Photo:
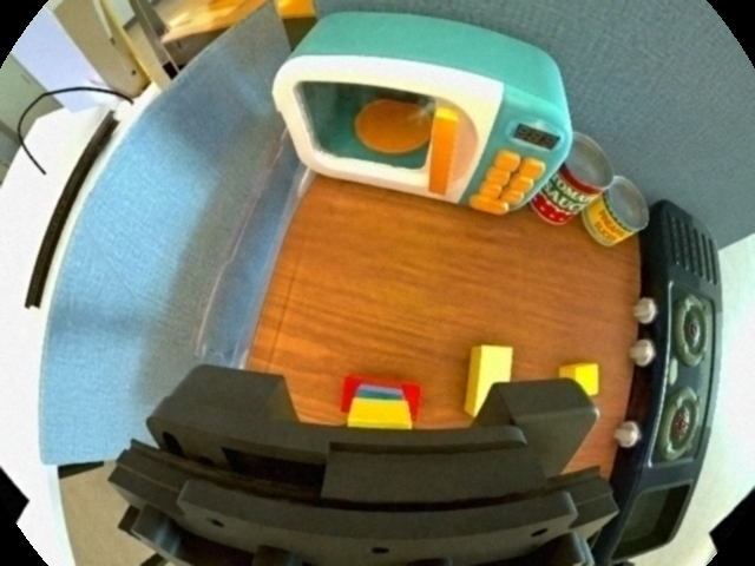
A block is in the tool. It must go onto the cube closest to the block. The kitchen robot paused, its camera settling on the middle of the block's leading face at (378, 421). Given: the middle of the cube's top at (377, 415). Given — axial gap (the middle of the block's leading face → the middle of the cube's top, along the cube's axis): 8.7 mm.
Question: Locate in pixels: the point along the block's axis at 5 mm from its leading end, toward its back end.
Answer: (378, 425)
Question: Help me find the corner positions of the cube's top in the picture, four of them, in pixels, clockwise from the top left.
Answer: (355, 388), (405, 395), (398, 440), (349, 434)
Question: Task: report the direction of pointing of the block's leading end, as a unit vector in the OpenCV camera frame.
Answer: [0.01, 0.02, 1.00]
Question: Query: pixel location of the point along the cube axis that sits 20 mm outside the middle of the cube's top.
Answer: (376, 423)
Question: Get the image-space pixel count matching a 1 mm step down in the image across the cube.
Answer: 1.6
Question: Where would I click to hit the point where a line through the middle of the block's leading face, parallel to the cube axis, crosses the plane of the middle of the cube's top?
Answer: (378, 418)
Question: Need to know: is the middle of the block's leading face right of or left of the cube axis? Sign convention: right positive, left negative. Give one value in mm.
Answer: +0.8
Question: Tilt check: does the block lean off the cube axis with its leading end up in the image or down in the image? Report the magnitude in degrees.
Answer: up, 12°
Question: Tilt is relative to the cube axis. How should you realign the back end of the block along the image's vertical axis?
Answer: Tilt it up
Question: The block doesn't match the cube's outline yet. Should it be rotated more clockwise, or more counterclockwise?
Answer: It should be rotated more clockwise.
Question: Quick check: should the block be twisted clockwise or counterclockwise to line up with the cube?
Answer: clockwise
